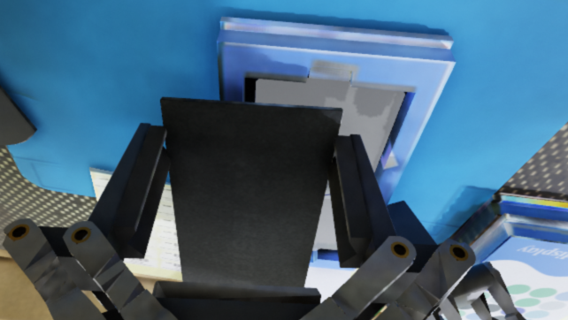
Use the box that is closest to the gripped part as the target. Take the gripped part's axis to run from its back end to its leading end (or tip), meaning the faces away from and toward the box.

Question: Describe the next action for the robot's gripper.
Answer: Tilt the gripped part's back end 4° left and 9° farther from the camera, pivoting on its leading end. Shift the gripped part 34 mm right and 1 mm farther from the camera. Then slide it straight in.

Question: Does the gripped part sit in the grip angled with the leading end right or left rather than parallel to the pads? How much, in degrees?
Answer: Unclear from this view: probably between 26° left and 40° right. A closer look or another angle would help.

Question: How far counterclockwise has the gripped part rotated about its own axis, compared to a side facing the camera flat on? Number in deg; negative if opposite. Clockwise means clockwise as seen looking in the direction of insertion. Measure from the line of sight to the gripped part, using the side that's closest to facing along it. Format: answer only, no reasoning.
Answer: +1

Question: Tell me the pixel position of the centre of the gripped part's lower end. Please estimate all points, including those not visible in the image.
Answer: [246, 229]

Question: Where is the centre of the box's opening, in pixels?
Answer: [306, 190]

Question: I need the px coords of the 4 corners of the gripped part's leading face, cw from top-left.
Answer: [160, 96], [343, 108], [298, 310], [186, 304]

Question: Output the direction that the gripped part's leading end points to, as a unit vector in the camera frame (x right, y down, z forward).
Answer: [0.02, -0.60, 0.80]

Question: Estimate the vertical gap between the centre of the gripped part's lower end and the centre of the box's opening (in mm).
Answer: 31

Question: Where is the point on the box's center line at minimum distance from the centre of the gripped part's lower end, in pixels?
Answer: [306, 235]

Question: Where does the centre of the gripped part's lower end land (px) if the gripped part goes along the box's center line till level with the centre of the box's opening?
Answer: [252, 184]
